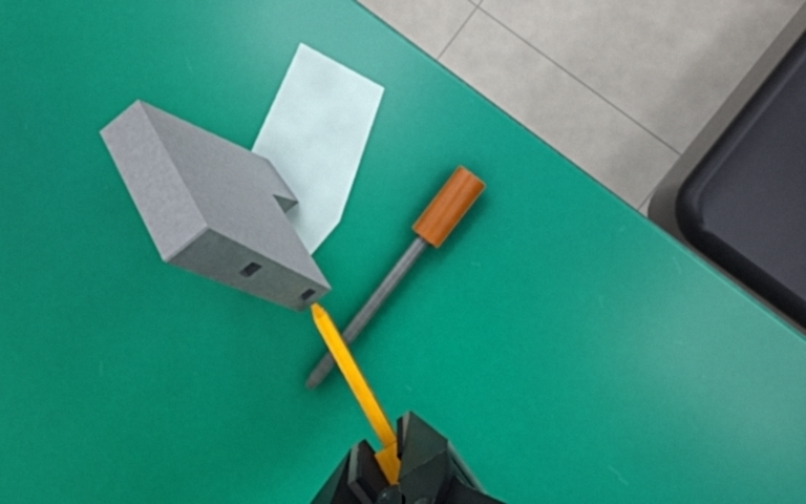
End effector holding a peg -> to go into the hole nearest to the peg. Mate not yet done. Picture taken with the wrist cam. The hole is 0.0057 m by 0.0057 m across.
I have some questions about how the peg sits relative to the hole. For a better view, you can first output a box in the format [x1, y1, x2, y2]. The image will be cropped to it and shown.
[280, 260, 390, 370]
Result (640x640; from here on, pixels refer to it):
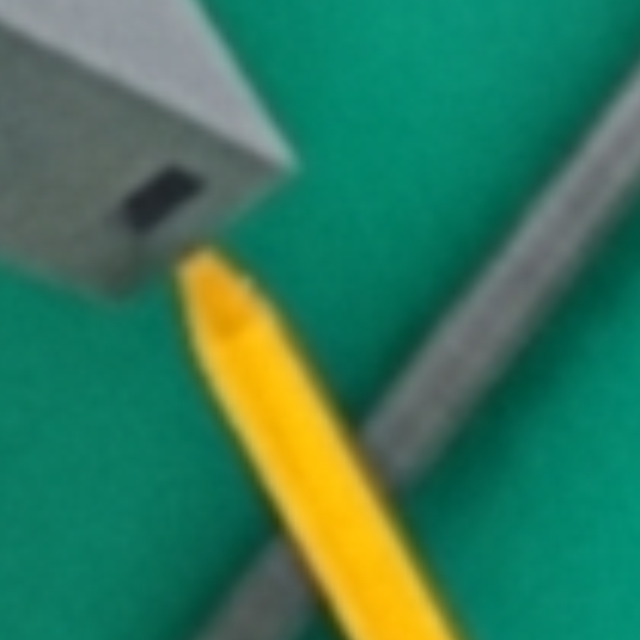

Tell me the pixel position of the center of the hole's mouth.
(154, 202)

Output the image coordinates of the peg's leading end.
(197, 259)

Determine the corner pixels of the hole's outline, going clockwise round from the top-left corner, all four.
(95, 221), (170, 163), (211, 183), (139, 239)

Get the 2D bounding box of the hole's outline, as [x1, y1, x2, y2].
[95, 163, 211, 239]

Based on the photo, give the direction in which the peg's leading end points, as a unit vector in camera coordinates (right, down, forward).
[-0.51, -0.80, 0.31]

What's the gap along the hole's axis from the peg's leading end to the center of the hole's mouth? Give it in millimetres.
4.7 mm

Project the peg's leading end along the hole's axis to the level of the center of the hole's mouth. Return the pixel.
(161, 197)

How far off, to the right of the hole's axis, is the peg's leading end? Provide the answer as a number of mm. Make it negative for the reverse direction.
0.5

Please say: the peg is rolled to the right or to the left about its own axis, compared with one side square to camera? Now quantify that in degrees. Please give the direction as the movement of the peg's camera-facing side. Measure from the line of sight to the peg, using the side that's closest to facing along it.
Hard to tell from this view: probably between 37° left and 3° left. I'd look again from closer, or from another side.

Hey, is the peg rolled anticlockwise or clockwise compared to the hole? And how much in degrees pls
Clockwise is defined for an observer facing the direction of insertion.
Hard to tell from this view: probably between 36° clockwise and 2° clockwise. A closer look or another angle would help.

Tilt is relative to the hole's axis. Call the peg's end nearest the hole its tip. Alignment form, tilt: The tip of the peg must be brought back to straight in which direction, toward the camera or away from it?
The tip must be brought back 6° away from the camera.

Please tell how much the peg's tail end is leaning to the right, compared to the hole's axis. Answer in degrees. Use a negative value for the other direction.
-2

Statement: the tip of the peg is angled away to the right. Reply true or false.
true

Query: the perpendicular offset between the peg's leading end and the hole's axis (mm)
0.5
